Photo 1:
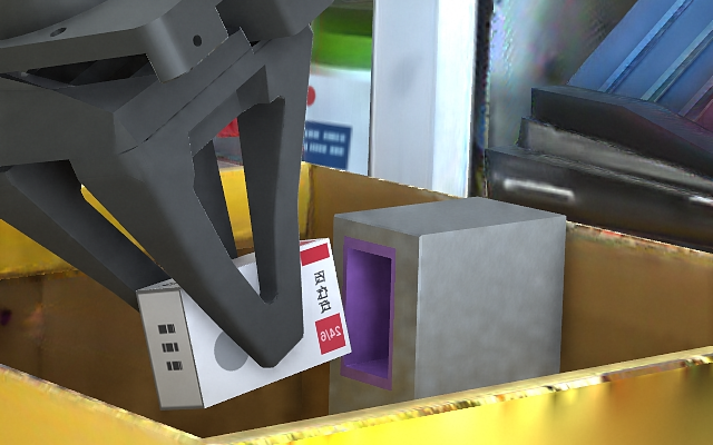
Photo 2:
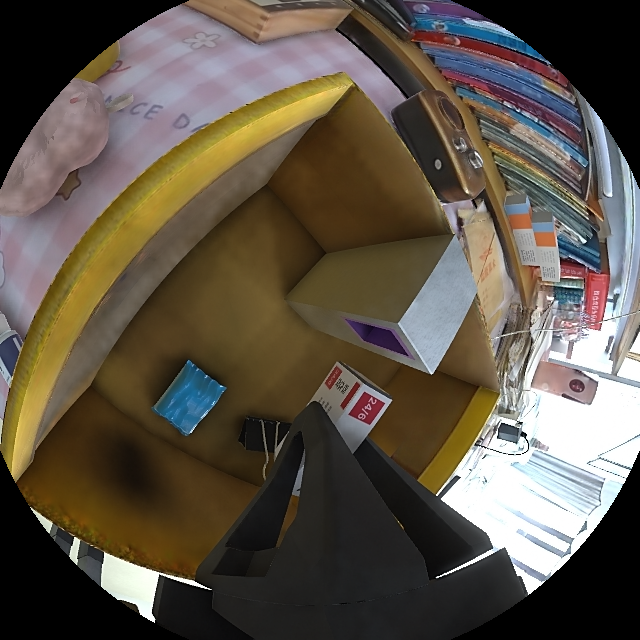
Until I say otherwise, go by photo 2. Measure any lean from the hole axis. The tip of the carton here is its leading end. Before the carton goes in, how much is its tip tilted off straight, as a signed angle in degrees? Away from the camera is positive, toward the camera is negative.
-10°

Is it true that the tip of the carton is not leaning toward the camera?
No

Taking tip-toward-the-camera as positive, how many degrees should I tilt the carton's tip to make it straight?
-10 degrees

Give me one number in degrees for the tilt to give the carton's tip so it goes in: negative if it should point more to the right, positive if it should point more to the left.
-4°

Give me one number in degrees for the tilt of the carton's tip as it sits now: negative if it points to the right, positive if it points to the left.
+4°

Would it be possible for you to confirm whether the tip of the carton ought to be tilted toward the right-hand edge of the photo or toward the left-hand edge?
It ought to be tilted toward the right-hand edge.

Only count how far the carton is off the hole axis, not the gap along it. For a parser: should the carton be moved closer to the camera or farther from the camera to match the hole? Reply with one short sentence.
It should be moved farther from the camera.

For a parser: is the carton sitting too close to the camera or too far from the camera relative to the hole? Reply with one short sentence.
It is too close to the camera.

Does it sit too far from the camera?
No.

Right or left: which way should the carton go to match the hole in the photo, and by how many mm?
Left, 6.4 mm
